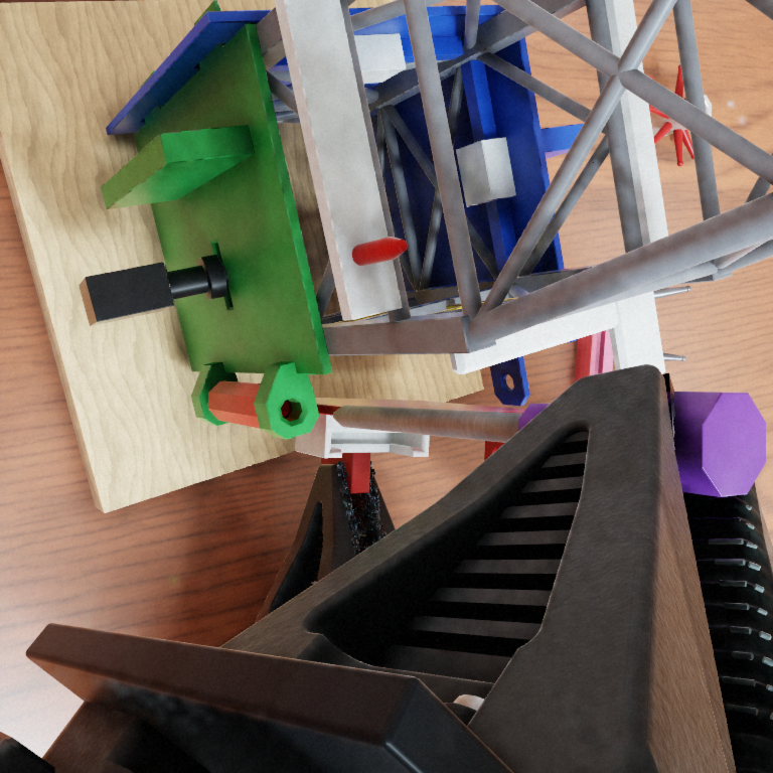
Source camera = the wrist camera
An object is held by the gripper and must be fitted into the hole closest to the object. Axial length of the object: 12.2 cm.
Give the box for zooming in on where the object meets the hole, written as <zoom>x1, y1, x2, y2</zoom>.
<zoom>230, 280, 400, 450</zoom>
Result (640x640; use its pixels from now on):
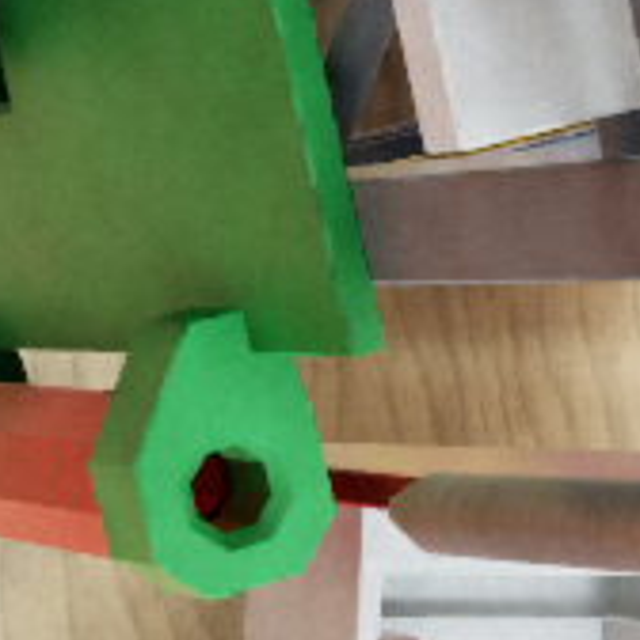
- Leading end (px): [399, 509]
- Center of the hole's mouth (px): [237, 489]
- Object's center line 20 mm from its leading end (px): [542, 520]
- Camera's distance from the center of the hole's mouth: 24.3 cm
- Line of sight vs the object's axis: 28 degrees
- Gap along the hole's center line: 25 mm
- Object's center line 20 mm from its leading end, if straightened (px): [538, 526]
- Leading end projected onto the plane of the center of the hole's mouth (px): [255, 492]
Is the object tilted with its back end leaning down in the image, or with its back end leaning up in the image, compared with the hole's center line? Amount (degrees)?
1 degree up
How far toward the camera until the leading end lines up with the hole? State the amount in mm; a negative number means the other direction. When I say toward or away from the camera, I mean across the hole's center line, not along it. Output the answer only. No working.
2
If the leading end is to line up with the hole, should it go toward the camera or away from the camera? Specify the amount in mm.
2 mm toward
